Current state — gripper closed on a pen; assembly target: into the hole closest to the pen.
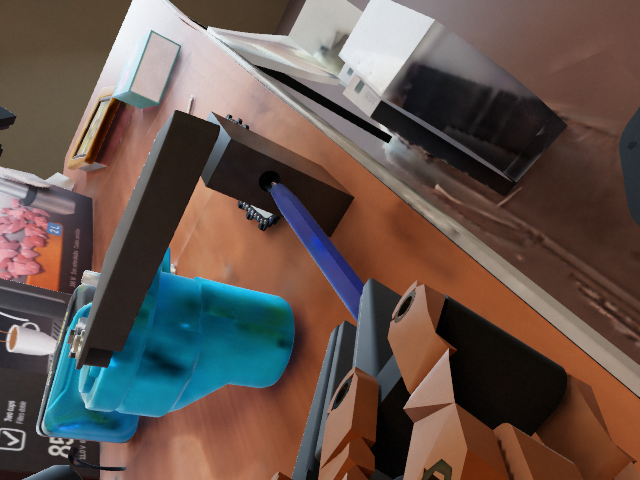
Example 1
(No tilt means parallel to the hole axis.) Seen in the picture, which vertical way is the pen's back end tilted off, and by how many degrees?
Down, 3°
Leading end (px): [272, 183]
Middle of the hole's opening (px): [269, 181]
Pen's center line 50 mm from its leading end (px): [315, 236]
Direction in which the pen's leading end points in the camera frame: [-0.40, -0.50, 0.77]
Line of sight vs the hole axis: 27°
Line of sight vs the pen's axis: 32°
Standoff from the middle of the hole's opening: 3.5 mm
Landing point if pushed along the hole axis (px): [270, 180]
